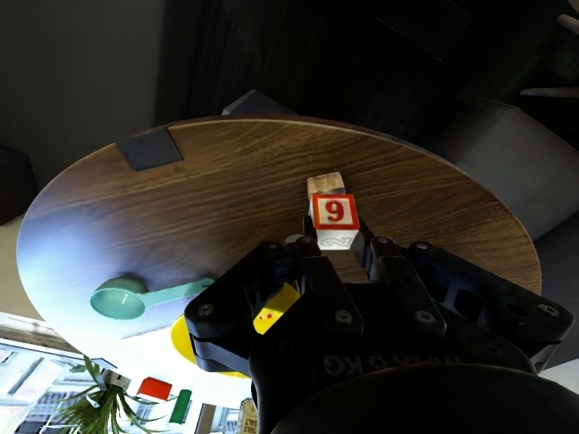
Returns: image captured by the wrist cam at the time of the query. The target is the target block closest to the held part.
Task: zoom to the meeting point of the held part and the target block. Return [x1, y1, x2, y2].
[280, 160, 390, 270]
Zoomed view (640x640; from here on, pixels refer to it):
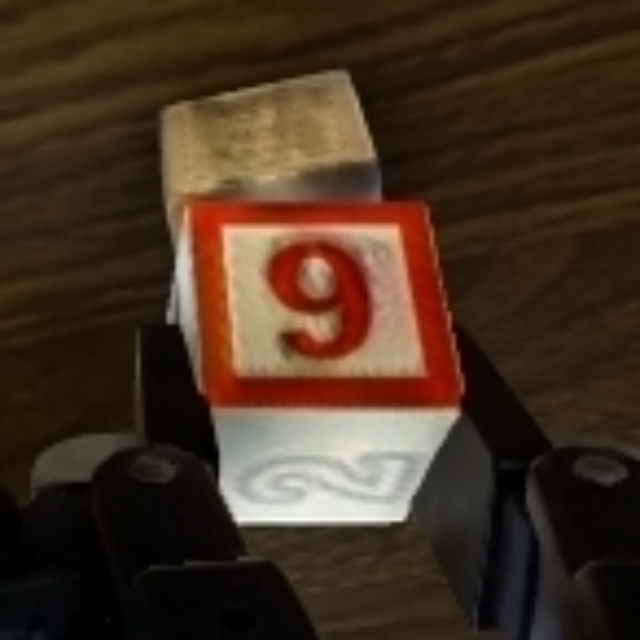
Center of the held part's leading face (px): x=286, y=270
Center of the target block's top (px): x=284, y=267
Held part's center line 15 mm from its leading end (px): x=297, y=368
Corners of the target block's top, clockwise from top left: x=159, y=199, x=378, y=155, x=402, y=331, x=201, y=367
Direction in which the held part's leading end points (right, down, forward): [0.00, -0.84, 0.54]
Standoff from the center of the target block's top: 7.0 mm
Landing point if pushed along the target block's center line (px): x=281, y=242
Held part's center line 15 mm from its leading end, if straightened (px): x=298, y=337
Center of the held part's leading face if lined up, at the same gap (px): x=289, y=296

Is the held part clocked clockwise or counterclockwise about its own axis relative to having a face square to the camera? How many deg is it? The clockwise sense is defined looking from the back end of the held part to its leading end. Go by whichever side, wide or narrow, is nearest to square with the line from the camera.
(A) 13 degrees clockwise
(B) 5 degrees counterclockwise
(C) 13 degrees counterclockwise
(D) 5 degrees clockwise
A

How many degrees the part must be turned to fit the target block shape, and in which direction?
16° counterclockwise

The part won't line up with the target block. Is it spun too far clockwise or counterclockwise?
It's spun 16° too far clockwise.

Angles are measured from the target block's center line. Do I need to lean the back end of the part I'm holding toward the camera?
Yes.

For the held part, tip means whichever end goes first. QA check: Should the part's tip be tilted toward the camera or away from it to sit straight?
The tip should be tilted 21° away from the camera.

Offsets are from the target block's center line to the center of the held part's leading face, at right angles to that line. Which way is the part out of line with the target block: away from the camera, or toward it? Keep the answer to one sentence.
It is out of line toward the camera.
